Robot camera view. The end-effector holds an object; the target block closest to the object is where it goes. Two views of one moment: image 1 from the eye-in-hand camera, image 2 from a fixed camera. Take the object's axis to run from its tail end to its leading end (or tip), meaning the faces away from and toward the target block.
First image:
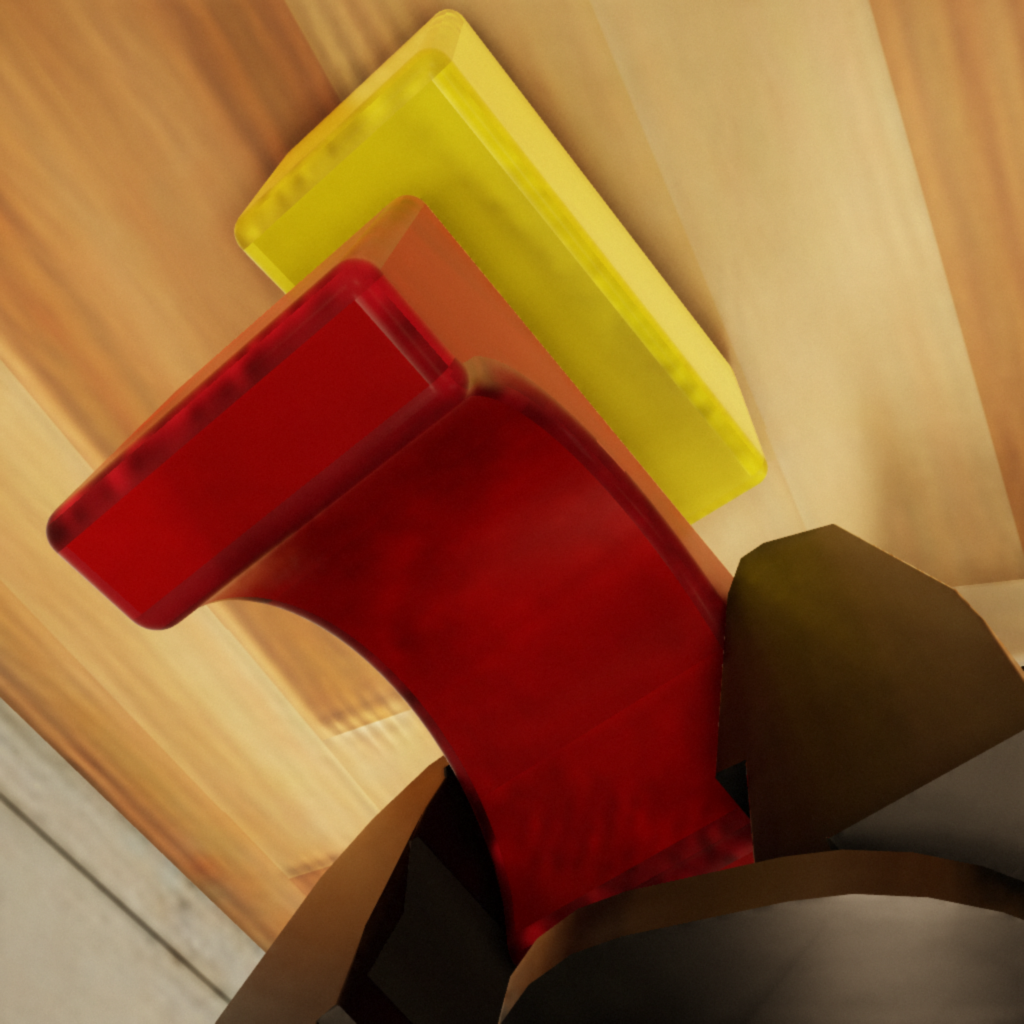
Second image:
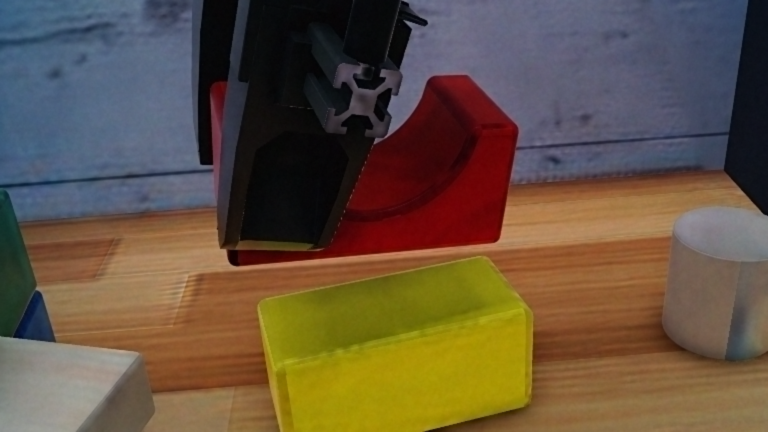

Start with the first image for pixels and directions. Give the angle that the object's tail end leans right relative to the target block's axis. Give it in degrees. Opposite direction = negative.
-1

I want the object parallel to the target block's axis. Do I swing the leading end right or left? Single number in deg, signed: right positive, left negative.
-1

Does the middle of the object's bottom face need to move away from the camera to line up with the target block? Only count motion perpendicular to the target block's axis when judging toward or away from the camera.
No

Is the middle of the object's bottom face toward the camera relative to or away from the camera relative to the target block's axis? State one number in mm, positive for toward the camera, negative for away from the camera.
-8.0

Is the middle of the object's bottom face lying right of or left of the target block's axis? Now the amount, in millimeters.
Left, 0.1 mm

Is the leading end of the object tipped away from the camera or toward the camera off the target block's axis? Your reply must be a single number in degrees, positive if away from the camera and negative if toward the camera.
+9
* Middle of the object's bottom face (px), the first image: [503, 533]
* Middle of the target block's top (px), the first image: [516, 366]
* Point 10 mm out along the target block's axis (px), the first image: [513, 410]
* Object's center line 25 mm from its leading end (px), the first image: [488, 683]
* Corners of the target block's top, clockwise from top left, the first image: [222, 236], [430, 45], [774, 481], [578, 599]
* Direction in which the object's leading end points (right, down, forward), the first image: [0.04, -0.42, 0.90]
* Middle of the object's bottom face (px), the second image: [354, 221]
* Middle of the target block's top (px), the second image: [391, 303]
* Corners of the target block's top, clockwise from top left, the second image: [255, 297], [487, 251], [535, 310], [273, 367]
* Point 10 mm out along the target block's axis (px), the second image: [388, 267]
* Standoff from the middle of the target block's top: 20.1 mm
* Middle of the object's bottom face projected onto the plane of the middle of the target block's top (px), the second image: [361, 296]
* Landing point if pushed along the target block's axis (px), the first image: [510, 431]

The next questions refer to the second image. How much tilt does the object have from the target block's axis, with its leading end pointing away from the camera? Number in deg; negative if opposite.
+4

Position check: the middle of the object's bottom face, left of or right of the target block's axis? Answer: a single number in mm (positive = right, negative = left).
-6.9
